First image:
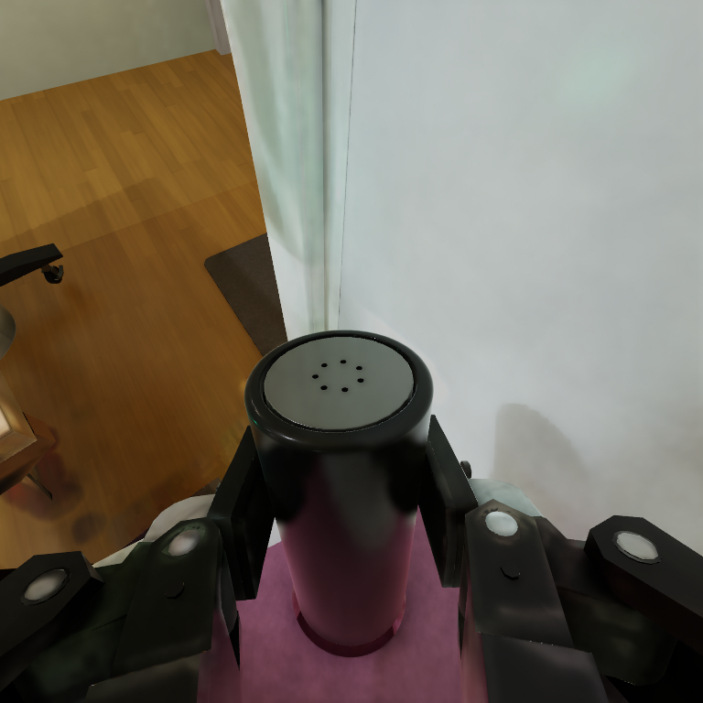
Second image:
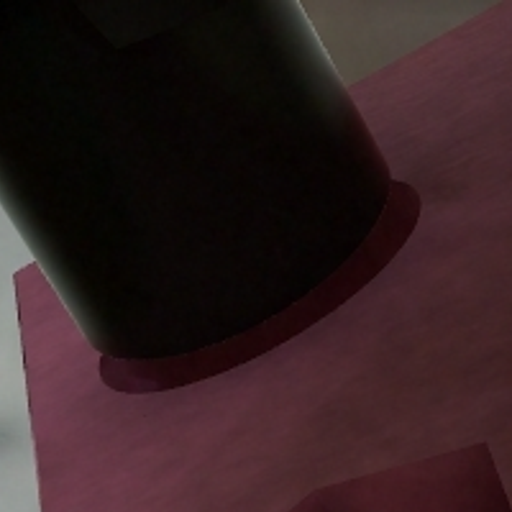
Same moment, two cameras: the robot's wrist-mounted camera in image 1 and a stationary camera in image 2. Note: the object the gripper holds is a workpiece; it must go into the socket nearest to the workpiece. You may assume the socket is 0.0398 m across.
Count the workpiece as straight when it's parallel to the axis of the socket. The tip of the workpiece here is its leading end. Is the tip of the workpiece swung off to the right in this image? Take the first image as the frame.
Yes.
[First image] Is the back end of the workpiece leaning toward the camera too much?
Yes
